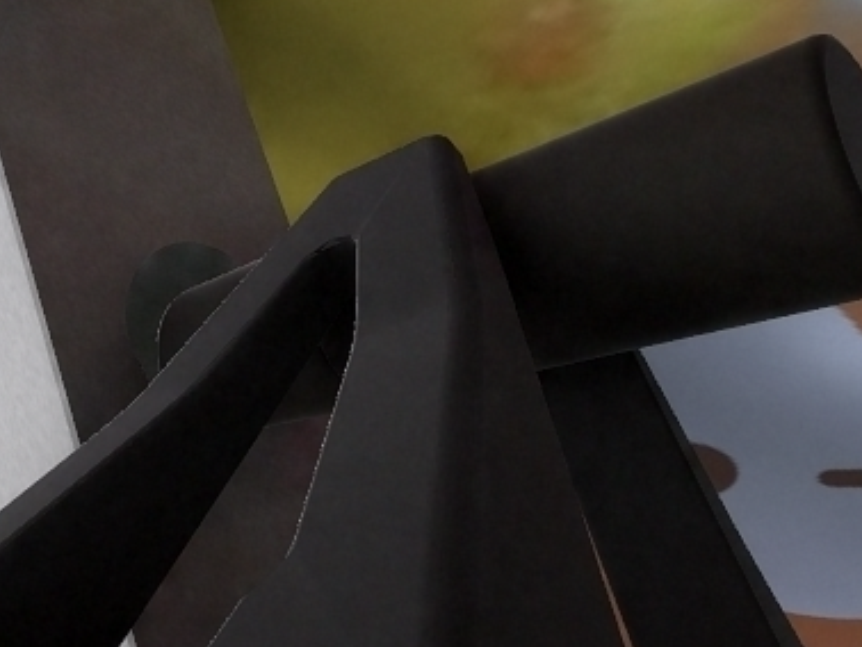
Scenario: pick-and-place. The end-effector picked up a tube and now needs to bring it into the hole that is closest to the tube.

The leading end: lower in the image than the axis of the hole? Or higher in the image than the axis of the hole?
lower
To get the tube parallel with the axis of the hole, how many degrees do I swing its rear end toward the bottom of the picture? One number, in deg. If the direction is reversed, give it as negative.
-8
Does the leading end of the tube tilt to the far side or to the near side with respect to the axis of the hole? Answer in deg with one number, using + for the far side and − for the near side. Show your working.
If it were straight, the tube would be seen about 40° from end-on
It's seen about 45° from end-on
Its rear end leans 45 - 40 = 5° to the far side, so its leading end points to the near side
Answer: -5
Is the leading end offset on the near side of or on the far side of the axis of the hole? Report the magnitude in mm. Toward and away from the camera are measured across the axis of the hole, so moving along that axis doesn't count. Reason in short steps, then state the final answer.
Leading end at [210, 360], hole at [208, 330]
Gap along the axis ≈ 2.3 mm
Pushed straight in, it lands at [199, 366]
Its miss has a component of 24.7 px to the near side
Scale that way ≈ 6.24 px/mm
Offset = 24.7 / 6.24 = 4.0 mm
Answer: near side, 4.0 mm
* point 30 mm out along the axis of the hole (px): [369, 238]
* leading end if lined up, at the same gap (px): [219, 324]
